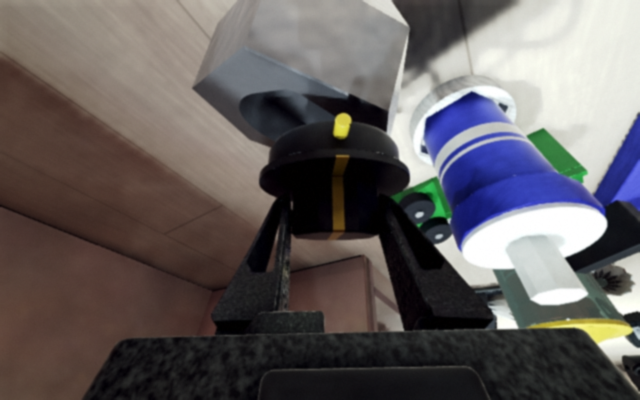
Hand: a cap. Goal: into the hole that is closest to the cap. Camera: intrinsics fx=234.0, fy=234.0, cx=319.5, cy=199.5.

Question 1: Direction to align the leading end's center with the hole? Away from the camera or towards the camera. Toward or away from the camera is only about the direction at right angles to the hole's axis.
Away

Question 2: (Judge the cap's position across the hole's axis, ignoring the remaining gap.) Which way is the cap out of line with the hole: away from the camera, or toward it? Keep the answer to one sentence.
It is out of line toward the camera.

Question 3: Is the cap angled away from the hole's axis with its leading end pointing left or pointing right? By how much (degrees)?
14.6° left

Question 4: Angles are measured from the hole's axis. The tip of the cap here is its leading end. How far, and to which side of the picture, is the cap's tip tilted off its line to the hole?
14.6° to the left

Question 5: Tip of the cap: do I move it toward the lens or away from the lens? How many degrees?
Toward the lens, 8.1°

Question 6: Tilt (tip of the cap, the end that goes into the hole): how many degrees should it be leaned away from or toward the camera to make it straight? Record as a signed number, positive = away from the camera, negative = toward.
-8.1°
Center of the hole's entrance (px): (297,130)
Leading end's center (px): (332,154)
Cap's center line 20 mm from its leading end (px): (333,188)
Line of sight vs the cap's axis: 64.5°
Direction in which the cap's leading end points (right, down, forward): [0.00, -0.97, 0.25]
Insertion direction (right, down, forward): [0.27, -0.95, 0.15]
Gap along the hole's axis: 19 mm
